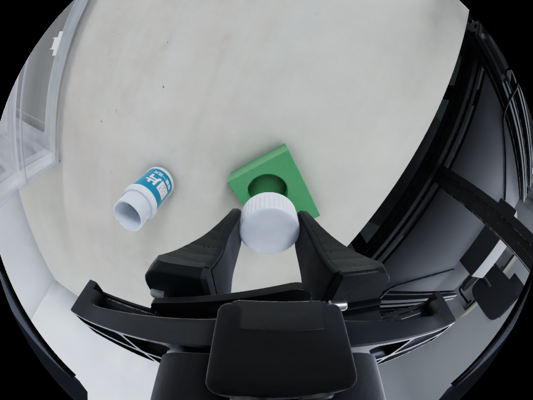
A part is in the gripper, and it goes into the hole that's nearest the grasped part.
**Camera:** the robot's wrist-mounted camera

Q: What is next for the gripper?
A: Move the part 1 mm right and 10 mm farther from the camera. Then guide it straight in.

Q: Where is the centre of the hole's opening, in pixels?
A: [267, 193]

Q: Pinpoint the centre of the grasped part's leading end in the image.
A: [268, 216]

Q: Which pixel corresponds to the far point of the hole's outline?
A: [269, 210]

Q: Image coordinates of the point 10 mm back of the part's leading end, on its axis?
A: [269, 225]

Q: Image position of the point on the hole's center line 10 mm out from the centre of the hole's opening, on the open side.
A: [268, 198]

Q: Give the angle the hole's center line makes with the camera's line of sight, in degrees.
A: 27.8

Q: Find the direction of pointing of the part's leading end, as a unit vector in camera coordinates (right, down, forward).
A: [-0.02, -0.48, 0.88]

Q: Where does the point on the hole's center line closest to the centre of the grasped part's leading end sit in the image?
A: [270, 228]

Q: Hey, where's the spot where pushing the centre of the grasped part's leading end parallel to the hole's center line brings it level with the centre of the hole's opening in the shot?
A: [265, 182]
